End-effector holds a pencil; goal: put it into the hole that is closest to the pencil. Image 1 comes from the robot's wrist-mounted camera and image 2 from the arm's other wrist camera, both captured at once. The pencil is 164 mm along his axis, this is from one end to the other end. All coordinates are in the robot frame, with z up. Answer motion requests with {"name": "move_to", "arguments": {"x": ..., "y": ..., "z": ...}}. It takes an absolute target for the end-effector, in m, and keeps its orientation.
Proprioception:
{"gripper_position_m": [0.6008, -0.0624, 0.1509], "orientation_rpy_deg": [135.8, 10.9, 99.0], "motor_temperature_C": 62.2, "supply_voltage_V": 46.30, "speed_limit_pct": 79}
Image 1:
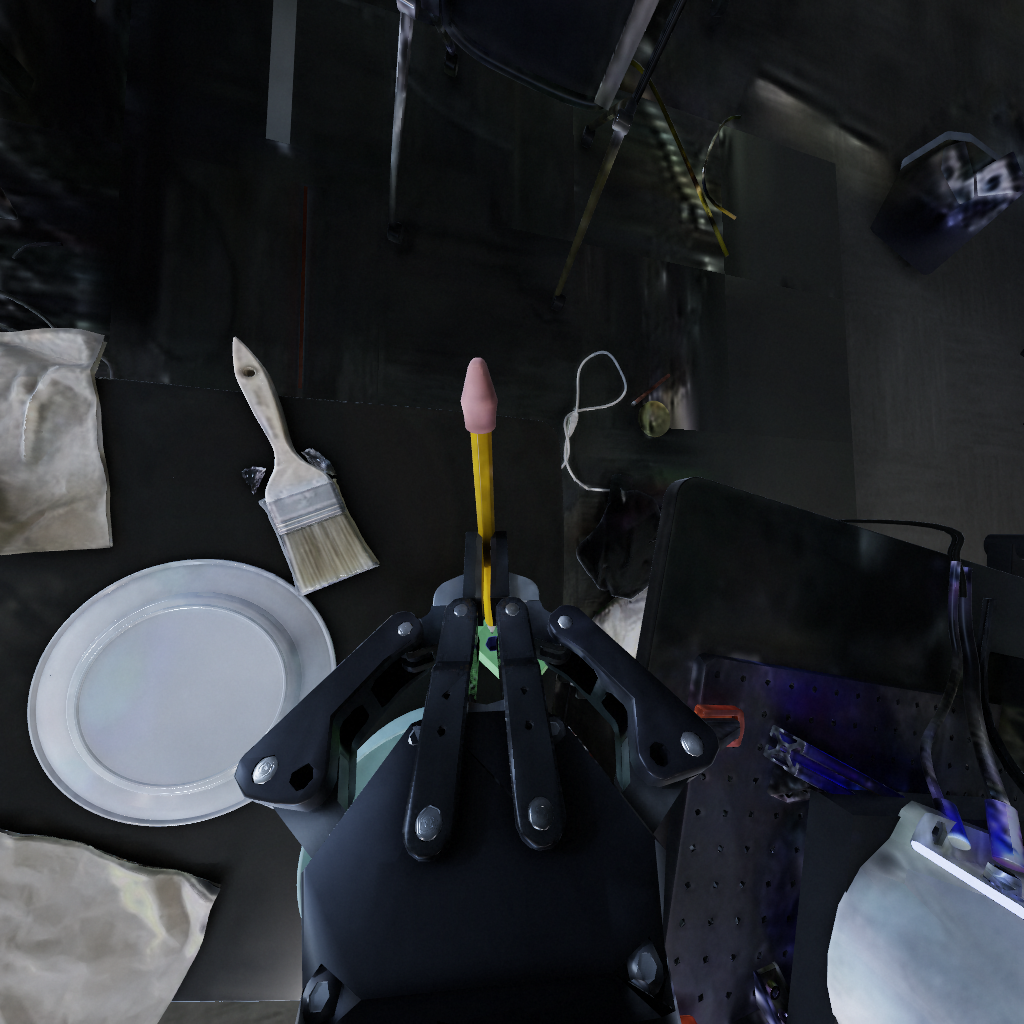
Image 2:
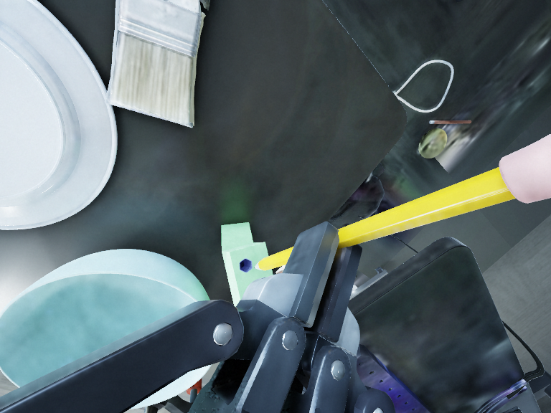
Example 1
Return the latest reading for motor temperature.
62.2 C
